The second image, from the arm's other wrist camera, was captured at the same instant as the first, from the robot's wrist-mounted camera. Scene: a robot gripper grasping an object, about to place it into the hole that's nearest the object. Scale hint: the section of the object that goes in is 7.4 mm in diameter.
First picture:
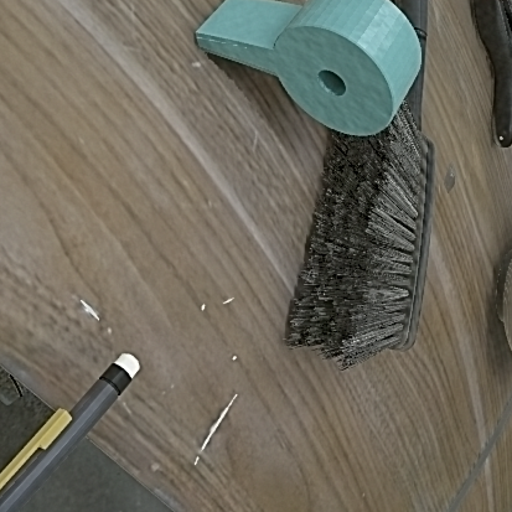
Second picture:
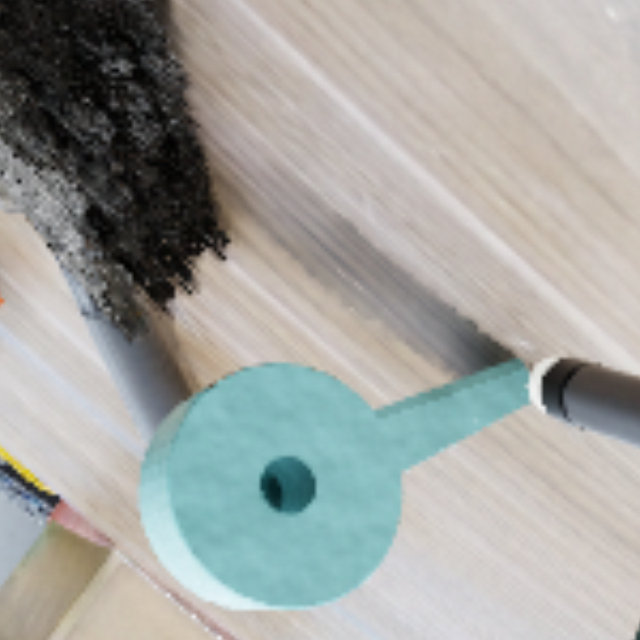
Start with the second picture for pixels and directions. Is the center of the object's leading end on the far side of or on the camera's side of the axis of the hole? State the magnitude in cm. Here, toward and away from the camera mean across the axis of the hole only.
0.15 cm to the camera's side
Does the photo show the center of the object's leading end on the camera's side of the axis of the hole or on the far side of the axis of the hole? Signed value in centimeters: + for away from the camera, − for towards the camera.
-0.15
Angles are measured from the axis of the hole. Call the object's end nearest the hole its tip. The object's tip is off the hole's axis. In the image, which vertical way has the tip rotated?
Up
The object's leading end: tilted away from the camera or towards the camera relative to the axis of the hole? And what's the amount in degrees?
5.3 degrees away
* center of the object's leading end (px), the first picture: (132, 360)
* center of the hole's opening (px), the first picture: (331, 83)
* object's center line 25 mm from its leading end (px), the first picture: (74, 427)
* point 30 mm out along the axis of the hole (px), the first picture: (292, 138)
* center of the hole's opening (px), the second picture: (288, 485)
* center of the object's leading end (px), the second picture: (550, 383)
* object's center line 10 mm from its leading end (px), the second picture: (589, 396)
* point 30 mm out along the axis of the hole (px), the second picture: (337, 470)
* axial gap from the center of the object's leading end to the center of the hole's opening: 11.69 cm
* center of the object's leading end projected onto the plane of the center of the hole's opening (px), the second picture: (276, 474)
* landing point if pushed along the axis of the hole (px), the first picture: (335, 90)
